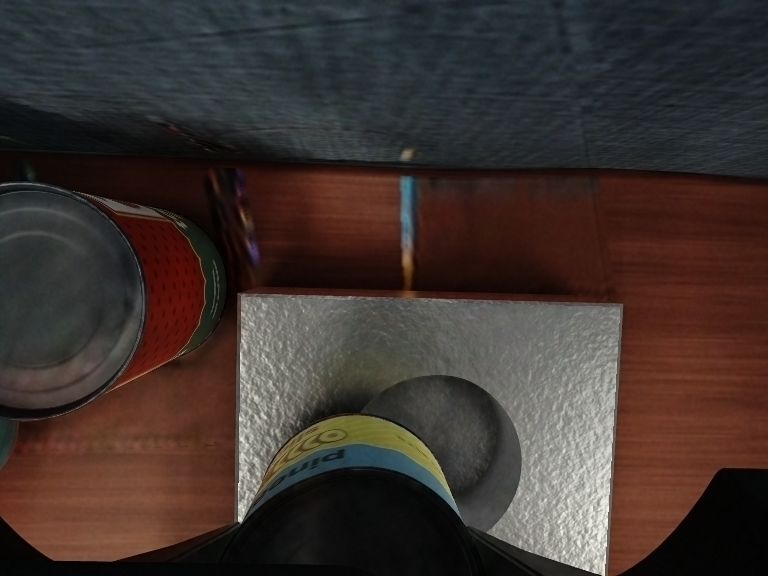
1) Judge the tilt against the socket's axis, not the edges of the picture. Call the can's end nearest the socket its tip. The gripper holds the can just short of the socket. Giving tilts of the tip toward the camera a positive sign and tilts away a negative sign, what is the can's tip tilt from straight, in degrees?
-3°

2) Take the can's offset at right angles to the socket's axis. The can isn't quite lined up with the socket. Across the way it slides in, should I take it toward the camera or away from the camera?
toward

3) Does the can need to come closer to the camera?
Yes.

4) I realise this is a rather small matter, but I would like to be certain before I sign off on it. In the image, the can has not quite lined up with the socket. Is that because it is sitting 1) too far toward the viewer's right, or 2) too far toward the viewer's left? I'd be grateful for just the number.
2

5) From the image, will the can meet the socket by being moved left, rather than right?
No
